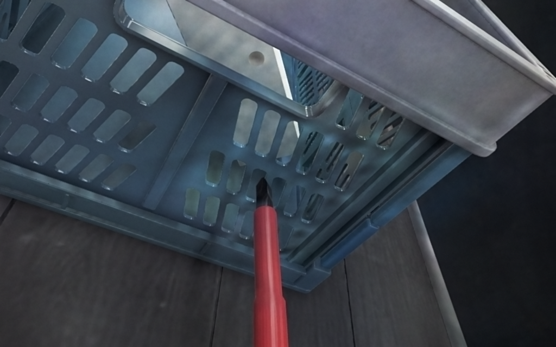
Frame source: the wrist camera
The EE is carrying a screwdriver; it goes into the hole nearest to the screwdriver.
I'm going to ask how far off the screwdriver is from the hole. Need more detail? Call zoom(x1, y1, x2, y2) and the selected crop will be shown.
zoom(120, 0, 380, 260)
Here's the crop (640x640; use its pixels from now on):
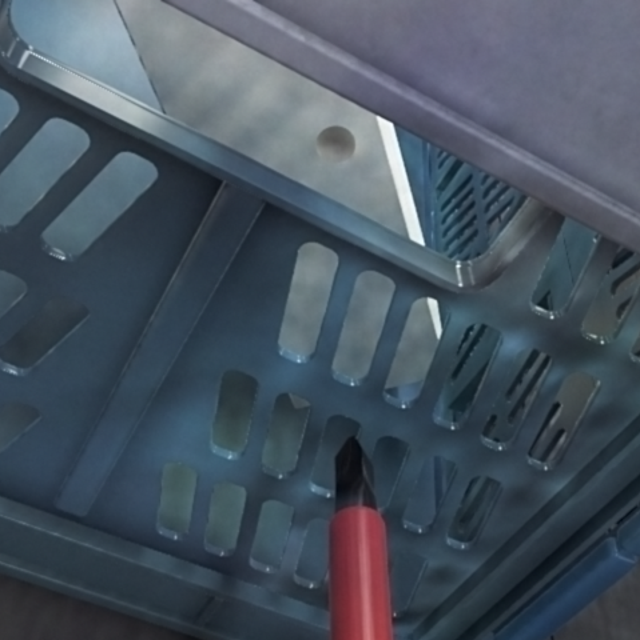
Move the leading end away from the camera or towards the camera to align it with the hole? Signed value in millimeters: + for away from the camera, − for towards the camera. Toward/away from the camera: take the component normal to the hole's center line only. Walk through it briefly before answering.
Leading end at (352,438), hole at (335,144)
Gap along the axis ≈ 84.4 mm
Pushed straight in, it lands at (334,134)
Its miss has a component of 9.8 px towards the camera
Scale that way ≈ 4.47 px/mm
Offset = 9.8 / 4.47 = 2.2 mm
Answer: 2.2
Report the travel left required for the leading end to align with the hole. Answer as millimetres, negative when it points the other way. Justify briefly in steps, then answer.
Leading end at (352,438), hole at (335,144)
Gap along the axis ≈ 84.4 mm
Pushed straight in, it lands at (334,134)
Its miss has a component of 0.5 px left
Scale that way ≈ 4.96 px/mm
Offset = 0.5 / 4.96 = 0.1 mm
Answer: -0.1
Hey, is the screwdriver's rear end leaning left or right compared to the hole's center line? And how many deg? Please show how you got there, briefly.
Leading end at (352,438)
20 mm back along its center line: (357,551)
If it were straight, that would be at (359,550)
The difference has a component of 2.1 px left
At about 7.79 px/mm, that's 2.1 / 7.79 = 0.3 mm
Its rear end leans asin(0.3 / 20) = 1° that way, so its leading end points right
Answer: left, 1°
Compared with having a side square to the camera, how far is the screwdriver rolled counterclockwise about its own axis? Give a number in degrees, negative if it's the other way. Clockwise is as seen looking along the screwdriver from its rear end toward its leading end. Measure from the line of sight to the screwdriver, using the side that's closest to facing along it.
21
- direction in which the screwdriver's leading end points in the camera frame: [-0.06, -0.72, 0.69]
